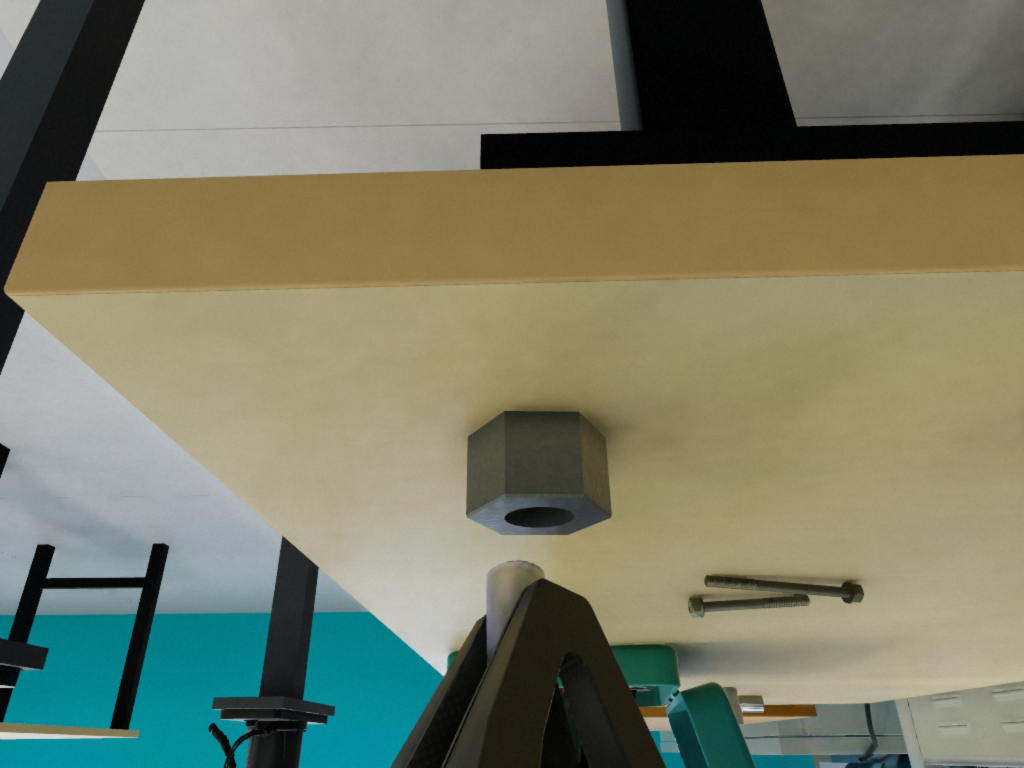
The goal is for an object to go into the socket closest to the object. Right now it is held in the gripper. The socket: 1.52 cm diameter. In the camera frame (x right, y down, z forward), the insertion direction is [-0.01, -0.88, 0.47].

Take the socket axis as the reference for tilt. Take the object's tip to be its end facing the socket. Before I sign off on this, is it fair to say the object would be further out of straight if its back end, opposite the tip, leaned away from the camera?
No

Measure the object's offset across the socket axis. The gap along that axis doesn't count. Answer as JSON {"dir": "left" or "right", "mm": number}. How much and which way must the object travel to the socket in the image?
{"dir": "right", "mm": 5.4}

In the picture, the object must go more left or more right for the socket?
More right

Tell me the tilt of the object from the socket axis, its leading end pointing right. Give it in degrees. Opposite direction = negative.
-2.0

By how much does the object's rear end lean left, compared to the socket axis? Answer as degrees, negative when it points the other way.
-2.0
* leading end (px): (515, 574)
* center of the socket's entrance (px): (539, 517)
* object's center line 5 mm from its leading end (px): (516, 596)
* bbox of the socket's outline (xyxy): [504, 506, 574, 527]
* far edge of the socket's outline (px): (539, 527)
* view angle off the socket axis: 73.0 deg
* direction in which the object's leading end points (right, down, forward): [-0.04, -0.70, 0.71]
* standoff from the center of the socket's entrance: 12.5 mm
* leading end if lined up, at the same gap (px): (541, 576)
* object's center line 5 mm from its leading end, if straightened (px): (515, 599)
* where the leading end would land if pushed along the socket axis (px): (514, 515)
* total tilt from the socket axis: 17.3 deg
